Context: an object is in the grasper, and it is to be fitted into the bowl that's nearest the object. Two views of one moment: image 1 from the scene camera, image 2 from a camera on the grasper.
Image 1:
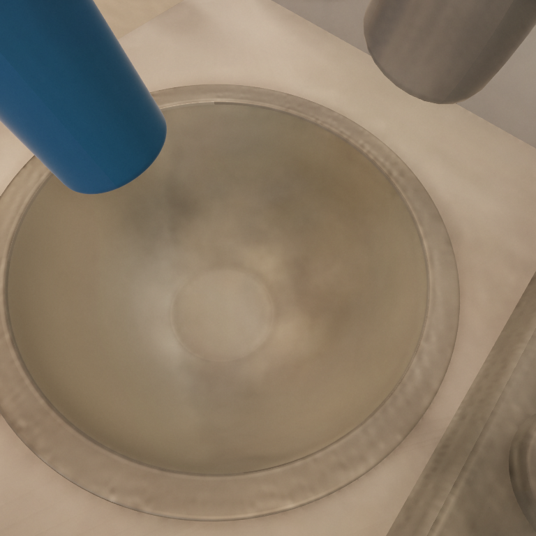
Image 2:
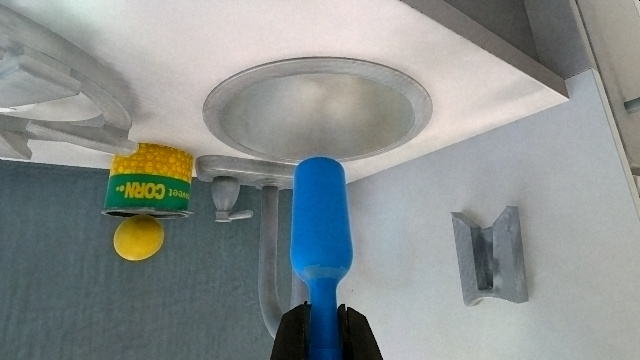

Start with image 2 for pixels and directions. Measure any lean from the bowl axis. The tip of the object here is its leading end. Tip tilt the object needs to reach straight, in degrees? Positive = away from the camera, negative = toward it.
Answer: -22°

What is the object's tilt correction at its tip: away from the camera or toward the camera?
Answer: The tip needs 22° toward the camera.

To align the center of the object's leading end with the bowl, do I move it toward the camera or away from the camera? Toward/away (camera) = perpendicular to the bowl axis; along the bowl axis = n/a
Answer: away

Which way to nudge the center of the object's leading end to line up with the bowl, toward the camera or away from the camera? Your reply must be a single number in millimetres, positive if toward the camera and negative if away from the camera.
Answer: -29.3
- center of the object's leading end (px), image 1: [117, 152]
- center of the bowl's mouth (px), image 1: [225, 247]
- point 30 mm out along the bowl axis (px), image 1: [225, 194]
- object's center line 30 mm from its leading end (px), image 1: [37, 51]
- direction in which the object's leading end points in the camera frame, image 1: [0.29, 0.51, 0.81]
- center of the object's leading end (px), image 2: [319, 171]
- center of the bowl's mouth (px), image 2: [318, 132]
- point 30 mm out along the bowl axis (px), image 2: [319, 170]
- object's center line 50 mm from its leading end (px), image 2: [321, 248]
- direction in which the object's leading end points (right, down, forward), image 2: [-0.03, -0.81, 0.58]
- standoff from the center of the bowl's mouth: 39.3 mm
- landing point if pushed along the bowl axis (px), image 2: [317, 114]
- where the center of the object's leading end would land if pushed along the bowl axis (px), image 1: [142, 231]

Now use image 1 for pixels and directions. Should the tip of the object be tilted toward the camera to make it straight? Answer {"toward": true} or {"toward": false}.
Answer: {"toward": false}
